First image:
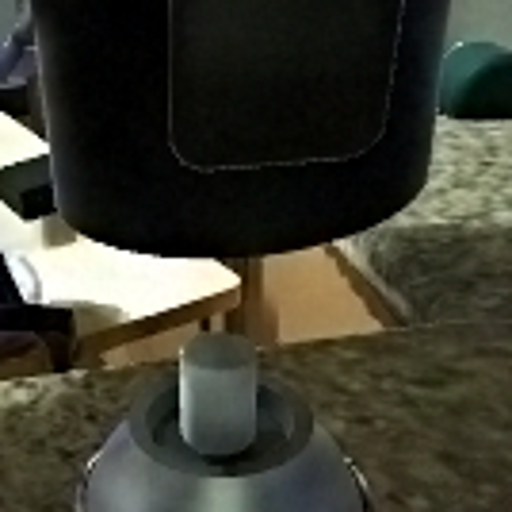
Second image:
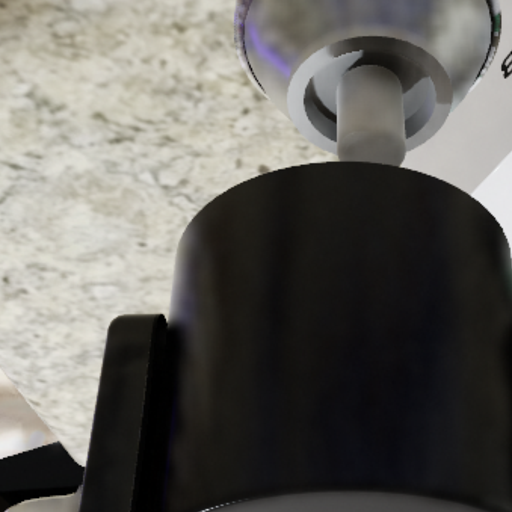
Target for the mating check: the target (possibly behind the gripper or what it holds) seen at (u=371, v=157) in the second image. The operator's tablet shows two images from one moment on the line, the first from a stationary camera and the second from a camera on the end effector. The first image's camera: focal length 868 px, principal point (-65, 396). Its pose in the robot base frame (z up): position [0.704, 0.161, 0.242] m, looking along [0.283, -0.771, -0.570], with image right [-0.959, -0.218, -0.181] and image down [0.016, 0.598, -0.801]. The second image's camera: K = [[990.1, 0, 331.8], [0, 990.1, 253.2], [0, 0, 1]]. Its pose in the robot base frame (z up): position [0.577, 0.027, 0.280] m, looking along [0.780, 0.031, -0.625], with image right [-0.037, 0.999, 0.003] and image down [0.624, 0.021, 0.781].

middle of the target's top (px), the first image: (218, 348)
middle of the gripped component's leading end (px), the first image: (229, 176)
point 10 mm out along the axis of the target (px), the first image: (218, 294)
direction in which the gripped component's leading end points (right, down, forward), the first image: [0.19, 0.80, 0.56]
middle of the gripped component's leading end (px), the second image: (343, 274)
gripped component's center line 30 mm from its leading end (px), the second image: (344, 451)
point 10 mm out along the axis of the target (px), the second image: (373, 200)
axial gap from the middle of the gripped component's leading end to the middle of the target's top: 26.7 mm
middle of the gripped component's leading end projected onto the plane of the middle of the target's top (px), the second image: (341, 150)
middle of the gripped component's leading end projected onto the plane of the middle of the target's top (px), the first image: (227, 330)
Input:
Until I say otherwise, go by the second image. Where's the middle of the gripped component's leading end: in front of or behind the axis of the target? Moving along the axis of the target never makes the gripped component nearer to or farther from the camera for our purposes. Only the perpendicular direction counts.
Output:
in front
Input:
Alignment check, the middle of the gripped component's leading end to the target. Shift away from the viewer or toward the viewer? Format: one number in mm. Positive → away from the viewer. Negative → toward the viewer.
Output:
2.0
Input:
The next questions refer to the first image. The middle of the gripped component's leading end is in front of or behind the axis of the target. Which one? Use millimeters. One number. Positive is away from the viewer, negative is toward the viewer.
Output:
5.3
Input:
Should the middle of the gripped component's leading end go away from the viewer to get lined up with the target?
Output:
no
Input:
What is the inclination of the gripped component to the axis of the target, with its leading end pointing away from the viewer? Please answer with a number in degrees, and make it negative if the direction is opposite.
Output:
-0.2
